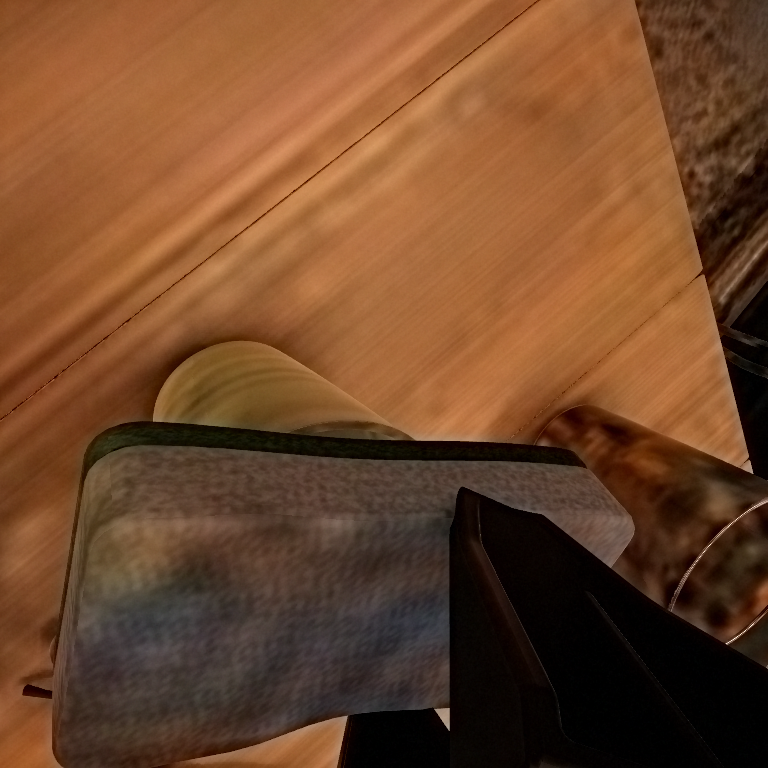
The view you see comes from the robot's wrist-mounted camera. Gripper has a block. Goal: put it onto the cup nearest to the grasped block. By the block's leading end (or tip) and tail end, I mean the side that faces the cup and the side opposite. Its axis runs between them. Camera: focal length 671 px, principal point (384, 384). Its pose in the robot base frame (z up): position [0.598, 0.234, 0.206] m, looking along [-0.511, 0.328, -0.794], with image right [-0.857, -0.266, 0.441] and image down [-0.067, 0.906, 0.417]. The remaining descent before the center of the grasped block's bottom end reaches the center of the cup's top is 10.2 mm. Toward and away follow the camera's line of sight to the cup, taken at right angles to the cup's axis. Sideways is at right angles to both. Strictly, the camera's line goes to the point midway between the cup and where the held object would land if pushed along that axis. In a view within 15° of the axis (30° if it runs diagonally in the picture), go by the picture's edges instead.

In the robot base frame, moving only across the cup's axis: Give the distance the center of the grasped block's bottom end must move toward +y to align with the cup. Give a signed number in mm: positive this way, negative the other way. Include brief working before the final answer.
Move to the right ≈ -5.1 mm, along [-0.79, -0.62, 0.00]
Move further from the camera ≈ 8.9 mm, along [-0.62, 0.79, 0.00]
y: -5.1 × -0.62 + 8.9 × 0.79 = 10.2 mm
Answer: 10.2
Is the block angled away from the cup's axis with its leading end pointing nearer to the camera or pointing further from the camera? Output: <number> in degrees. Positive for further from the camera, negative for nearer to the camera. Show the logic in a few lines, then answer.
If it were straight, the block would be seen about 46° from end-on
It's seen about 52° from end-on
Its tail end leans 52 - 46 = 6° further from the camera, so its leading end points nearer to the camera
Answer: -6
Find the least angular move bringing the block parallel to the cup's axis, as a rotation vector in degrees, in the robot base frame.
[10, -3, 0]
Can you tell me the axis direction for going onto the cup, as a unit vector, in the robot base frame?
[0.00, 0.00, -1.00]
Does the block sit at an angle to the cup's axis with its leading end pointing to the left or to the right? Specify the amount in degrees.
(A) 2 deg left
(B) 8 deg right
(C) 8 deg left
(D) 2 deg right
B
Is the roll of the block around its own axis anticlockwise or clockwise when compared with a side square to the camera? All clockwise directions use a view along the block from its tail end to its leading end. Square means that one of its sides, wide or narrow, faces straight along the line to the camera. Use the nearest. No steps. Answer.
clockwise
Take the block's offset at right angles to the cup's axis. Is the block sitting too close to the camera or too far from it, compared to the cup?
Too close
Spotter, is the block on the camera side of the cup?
Yes
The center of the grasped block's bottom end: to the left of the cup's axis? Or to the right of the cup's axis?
right
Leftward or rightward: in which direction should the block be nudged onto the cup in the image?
Leftward
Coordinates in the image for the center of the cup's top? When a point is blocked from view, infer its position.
(317, 558)
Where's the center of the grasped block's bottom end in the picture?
(338, 550)
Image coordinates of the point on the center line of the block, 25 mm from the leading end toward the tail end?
(374, 641)
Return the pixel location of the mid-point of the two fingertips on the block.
(430, 578)
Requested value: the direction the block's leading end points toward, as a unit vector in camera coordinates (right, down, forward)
[-0.35, -0.56, 0.75]
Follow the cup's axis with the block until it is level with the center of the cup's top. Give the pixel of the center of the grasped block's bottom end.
(321, 524)
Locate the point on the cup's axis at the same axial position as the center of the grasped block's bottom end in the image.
(333, 584)
